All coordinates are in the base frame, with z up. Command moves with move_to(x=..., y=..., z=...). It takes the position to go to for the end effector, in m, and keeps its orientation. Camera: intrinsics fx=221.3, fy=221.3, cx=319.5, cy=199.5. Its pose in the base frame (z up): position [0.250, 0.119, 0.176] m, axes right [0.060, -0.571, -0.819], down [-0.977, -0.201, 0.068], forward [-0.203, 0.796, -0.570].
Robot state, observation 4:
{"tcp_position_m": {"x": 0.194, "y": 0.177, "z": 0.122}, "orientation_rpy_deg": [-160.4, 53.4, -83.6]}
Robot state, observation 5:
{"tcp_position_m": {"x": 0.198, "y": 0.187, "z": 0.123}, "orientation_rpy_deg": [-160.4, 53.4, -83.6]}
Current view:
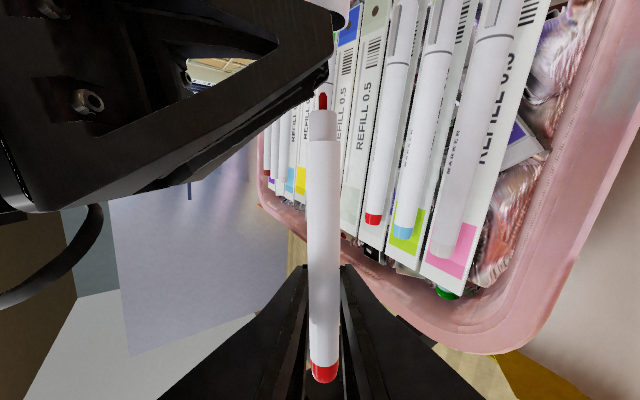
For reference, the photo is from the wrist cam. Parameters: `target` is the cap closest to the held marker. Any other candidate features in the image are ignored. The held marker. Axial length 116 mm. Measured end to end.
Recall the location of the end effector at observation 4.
{"x": 0.194, "y": 0.177, "z": 0.122}
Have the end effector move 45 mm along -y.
move_to(x=0.198, y=0.142, z=0.123)
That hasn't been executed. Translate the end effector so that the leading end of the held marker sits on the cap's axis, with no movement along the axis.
move_to(x=0.198, y=0.182, z=0.127)
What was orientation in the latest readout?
[-160.4, 53.4, -83.6]
